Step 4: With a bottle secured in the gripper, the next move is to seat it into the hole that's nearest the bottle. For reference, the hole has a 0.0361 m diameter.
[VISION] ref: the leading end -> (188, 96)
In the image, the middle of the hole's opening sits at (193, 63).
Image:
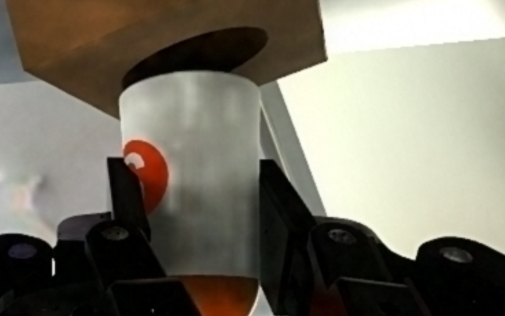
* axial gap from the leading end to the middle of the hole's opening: 5 mm

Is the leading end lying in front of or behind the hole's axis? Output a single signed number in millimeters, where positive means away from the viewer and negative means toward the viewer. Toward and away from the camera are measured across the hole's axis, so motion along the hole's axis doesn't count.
9

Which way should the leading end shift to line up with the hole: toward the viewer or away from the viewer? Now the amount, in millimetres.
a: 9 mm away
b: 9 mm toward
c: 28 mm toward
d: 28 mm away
b
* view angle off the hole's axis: 72 degrees

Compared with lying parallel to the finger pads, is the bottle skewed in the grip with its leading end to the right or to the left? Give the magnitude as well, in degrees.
0 degrees

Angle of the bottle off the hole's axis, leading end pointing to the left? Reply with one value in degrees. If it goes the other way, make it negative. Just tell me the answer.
-14

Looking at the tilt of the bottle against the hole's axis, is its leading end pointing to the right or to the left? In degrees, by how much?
right, 14 degrees
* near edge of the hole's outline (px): (186, 39)

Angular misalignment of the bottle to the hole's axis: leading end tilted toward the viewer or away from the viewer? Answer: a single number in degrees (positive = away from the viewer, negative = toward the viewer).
6
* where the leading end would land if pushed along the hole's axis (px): (182, 78)
